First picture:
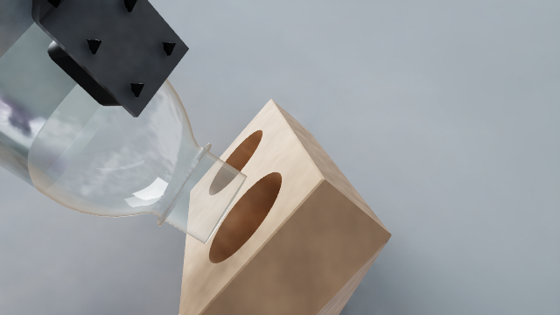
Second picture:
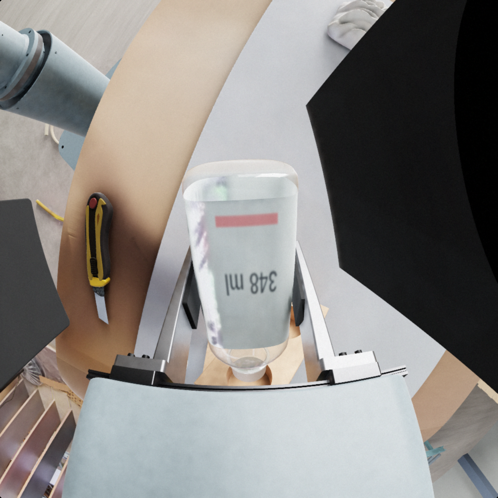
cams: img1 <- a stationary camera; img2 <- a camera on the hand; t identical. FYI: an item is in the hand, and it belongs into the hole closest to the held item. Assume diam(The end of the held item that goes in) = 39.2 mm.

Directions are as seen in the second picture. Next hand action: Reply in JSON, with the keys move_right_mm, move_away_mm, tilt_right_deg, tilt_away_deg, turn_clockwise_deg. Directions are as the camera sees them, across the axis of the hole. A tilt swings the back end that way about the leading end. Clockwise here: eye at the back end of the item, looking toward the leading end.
{"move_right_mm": 0.0, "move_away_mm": -7.6, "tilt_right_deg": 1, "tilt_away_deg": -14, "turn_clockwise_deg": 0}
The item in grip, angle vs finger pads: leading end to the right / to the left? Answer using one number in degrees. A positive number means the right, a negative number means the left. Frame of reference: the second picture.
-0.1
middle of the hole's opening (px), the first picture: (244, 216)
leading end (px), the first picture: (226, 209)
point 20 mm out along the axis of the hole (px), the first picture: (206, 186)
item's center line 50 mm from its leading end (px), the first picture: (121, 145)
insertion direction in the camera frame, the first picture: [0.74, 0.61, 0.28]
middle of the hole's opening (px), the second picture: (249, 377)
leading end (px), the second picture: (248, 368)
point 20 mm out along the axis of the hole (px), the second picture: (249, 370)
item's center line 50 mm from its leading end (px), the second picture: (246, 334)
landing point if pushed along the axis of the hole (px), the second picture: (249, 370)
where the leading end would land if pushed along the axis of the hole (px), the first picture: (236, 217)
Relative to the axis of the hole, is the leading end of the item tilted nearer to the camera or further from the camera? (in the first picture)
nearer
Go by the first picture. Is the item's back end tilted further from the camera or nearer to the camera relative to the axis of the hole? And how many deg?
further, 13.2 degrees
